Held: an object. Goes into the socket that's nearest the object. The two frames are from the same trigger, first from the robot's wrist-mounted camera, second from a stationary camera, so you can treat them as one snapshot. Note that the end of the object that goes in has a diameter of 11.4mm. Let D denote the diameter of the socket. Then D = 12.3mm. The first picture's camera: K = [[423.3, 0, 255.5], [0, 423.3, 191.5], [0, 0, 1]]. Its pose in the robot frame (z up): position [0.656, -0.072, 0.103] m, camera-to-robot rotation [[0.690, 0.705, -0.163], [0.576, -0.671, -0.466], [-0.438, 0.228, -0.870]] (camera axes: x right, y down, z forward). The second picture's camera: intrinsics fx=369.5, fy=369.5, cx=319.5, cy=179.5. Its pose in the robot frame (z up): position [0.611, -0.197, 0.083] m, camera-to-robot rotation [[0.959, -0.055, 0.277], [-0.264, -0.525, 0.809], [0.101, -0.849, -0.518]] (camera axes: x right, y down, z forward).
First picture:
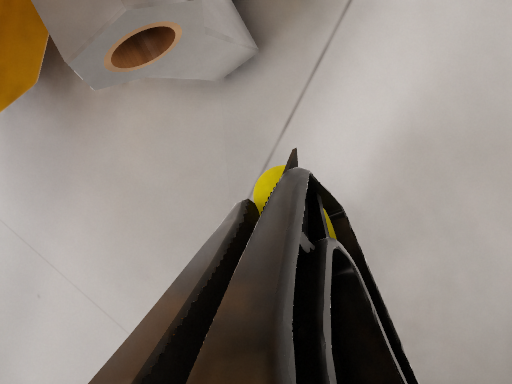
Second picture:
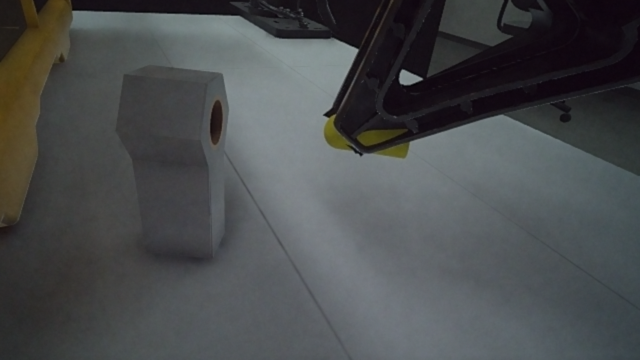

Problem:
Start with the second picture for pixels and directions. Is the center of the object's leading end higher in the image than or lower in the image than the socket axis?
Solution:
Higher

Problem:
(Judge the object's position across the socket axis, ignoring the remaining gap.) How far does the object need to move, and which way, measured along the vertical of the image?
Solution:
1 mm toward the bottom

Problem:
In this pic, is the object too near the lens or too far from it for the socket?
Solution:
Too far

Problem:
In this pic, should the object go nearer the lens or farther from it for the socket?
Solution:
Nearer

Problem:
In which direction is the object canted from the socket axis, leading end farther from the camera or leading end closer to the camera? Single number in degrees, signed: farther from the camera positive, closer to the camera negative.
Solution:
+5.8

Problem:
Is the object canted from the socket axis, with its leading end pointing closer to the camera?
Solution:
No

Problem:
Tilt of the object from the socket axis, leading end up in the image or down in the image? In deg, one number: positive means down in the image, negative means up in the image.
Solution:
+1.4

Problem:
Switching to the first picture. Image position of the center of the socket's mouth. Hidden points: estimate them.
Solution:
(144, 48)

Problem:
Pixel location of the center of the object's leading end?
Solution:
(272, 167)

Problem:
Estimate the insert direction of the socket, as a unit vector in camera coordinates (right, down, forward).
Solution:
[-0.48, -0.88, 0.01]

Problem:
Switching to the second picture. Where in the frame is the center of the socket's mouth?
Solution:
(216, 122)

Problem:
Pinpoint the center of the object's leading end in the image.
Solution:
(323, 130)

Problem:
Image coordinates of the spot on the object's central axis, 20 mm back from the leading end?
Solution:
(391, 135)

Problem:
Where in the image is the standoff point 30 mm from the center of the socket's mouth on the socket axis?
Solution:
(326, 134)

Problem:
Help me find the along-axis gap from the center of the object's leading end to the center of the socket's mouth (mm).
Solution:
29 mm

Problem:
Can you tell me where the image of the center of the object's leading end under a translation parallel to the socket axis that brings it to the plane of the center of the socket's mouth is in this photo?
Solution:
(225, 119)

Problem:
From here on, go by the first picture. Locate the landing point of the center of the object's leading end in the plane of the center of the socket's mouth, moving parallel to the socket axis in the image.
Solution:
(189, 17)
